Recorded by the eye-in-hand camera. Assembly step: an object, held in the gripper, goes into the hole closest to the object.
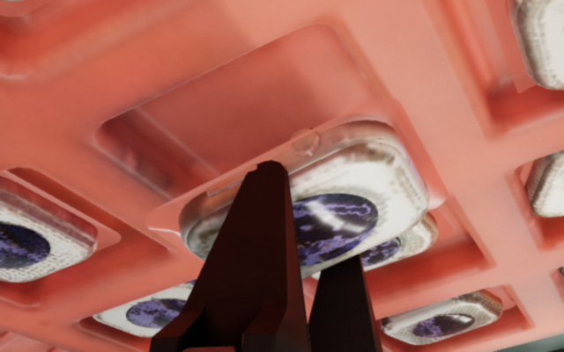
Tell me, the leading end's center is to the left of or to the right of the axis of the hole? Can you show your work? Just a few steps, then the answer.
Leading end at (302, 192), hole at (269, 150)
Gap along the axis ≈ 15.9 mm
Pushed straight in, it lands at (293, 131)
Its miss has a component of 26.5 px right
Scale that way ≈ 4.51 px/mm
Offset = 26.5 / 4.51 = 5.9 mm
Answer: right
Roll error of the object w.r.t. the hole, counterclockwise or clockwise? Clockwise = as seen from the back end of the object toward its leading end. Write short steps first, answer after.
Across its leading end, its midline runs from (209, 237) to (402, 144)
Matched to the hole, that would run from (212, 239) to (400, 140)
So it's rolled about 3° clockwise
Answer: clockwise
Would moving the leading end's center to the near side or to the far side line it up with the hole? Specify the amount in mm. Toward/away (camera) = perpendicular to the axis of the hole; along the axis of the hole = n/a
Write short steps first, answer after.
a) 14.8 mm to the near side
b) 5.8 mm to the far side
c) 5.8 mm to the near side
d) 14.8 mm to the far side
Leading end at (302, 192), hole at (269, 150)
Gap along the axis ≈ 15.9 mm
Pushed straight in, it lands at (293, 131)
Its miss has a component of 15.4 px to the near side
Scale that way ≈ 2.67 px/mm
Offset = 15.4 / 2.67 = 5.8 mm
Answer: b
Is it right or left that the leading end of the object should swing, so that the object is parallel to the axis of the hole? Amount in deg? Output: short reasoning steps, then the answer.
Leading end at (302, 192)
10 mm back along its center line: (315, 233)
If it were straight, that would be at (308, 235)
The difference has a component of 7.1 px right
At about 5.1 px/mm, that's 7.1 / 5.1 = 1.4 mm
Its back end leans asin(1.4 / 10) = 8° that way, so its leading end points left
Answer: 8° right
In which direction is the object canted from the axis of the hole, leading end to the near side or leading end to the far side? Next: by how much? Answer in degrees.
2° to the far side
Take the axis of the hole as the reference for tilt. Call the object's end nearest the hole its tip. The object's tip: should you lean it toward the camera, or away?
toward
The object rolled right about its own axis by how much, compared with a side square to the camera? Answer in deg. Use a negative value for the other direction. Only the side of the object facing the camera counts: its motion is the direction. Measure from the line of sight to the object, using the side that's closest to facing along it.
-15
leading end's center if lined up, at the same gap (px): (276, 210)
